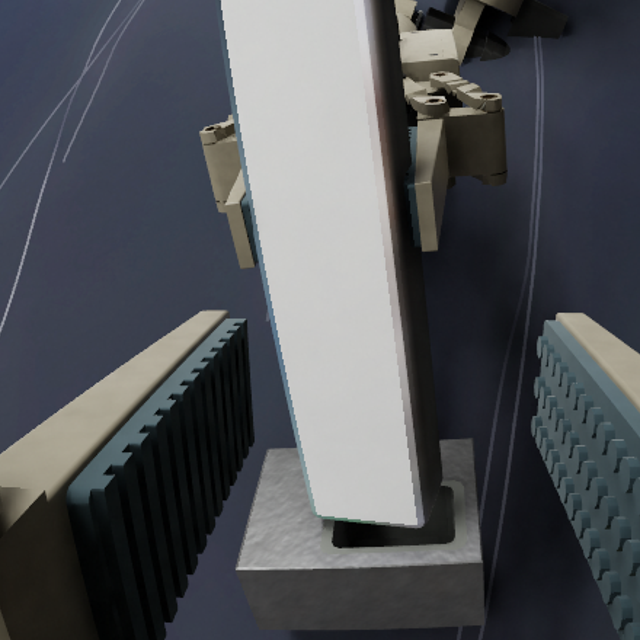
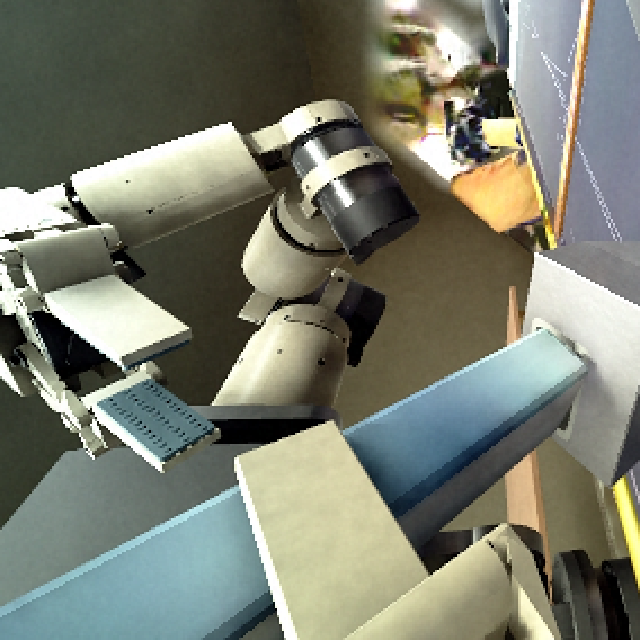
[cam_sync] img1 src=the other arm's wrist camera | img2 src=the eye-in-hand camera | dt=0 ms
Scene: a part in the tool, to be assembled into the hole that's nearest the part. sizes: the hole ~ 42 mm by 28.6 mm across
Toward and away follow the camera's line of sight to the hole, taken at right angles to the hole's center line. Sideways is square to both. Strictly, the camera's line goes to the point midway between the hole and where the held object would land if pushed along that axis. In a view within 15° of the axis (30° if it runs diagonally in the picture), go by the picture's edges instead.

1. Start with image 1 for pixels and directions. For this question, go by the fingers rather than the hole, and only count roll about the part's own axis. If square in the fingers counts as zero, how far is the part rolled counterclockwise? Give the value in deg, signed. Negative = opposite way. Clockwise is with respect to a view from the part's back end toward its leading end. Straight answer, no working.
-12
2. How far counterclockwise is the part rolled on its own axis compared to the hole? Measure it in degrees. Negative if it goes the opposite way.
-13
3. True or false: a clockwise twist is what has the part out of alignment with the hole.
True
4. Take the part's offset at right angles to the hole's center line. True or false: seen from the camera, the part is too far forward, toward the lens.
False
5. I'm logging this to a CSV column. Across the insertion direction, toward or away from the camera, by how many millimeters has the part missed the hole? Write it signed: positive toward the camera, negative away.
-4.3
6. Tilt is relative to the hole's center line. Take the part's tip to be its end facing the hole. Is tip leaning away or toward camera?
toward
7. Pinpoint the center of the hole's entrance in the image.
(394, 516)
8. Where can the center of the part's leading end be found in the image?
(379, 501)
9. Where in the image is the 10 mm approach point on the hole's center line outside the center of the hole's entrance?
(391, 495)
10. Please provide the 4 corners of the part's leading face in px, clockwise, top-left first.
(339, 474), (442, 482), (424, 531), (313, 520)
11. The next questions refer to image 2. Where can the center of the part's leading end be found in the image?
(552, 377)
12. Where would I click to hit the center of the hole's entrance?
(551, 378)
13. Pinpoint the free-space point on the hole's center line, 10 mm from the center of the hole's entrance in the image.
(535, 387)
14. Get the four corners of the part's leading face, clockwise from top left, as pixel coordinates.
(546, 325), (593, 366), (558, 428), (517, 387)
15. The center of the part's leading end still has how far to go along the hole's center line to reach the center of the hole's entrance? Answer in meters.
0.0042 m
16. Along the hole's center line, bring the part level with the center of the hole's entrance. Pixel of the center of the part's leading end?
(558, 373)
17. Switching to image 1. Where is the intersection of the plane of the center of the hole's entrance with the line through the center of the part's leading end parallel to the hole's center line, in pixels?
(380, 509)
